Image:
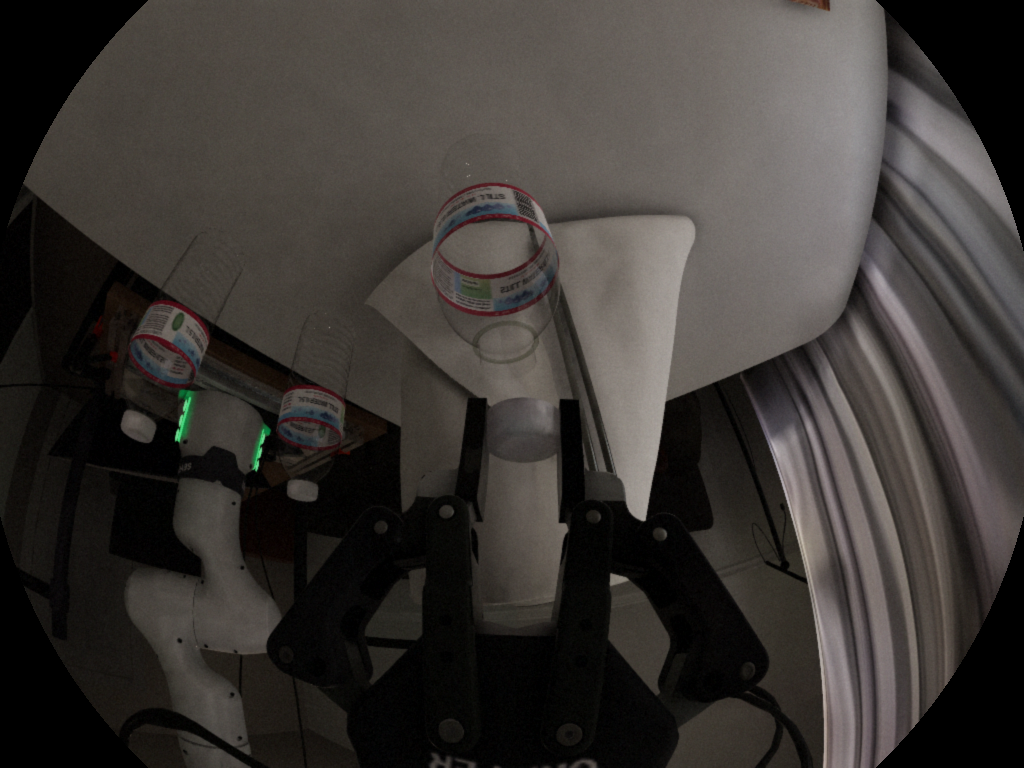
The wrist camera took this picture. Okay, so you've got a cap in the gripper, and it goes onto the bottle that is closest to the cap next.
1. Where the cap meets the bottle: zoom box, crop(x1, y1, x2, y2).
crop(440, 290, 590, 440)
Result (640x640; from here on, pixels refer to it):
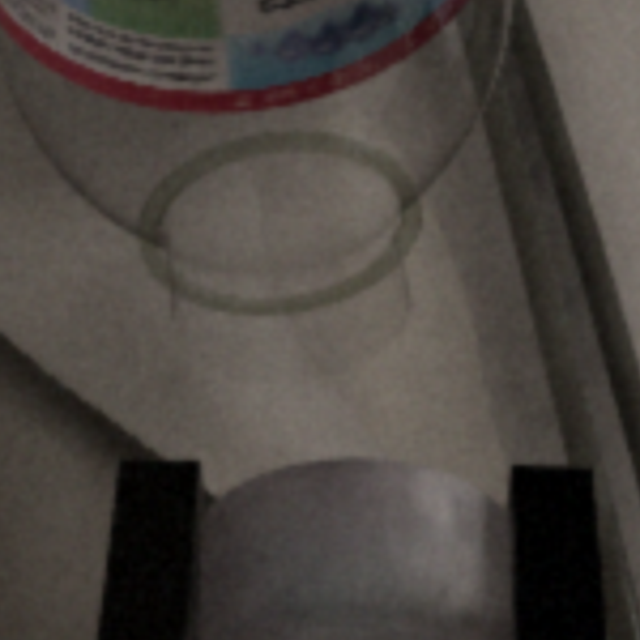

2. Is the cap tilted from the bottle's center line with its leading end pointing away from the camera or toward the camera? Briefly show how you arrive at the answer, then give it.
If it were straight, the cap would be seen about 64° from end-on
It's seen about 58° from end-on
Its tail end leans 64 - 58 = 6° toward the camera, so its leading end points away from the camera
So: away

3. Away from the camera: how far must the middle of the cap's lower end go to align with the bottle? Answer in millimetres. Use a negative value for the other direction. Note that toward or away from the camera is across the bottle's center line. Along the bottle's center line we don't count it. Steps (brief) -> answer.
Leading end at [356, 550], bottle at [293, 318]
Gap along the axis ≈ 24.5 mm
Pushed straight on, it lands at [321, 318]
Its miss has a component of 4.2 px away from the camera
Scale that way ≈ 6.16 px/mm
Offset = 4.2 / 6.16 = 0.7 mm
So: -0.7
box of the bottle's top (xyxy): [173, 243, 410, 384]
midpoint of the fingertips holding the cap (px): [359, 540]
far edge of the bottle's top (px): [303, 383]
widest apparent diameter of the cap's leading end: 331 px
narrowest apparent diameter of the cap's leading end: 175 px
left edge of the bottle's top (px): [174, 336]
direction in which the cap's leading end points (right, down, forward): [0.03, -0.80, 0.61]
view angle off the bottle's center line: 55°
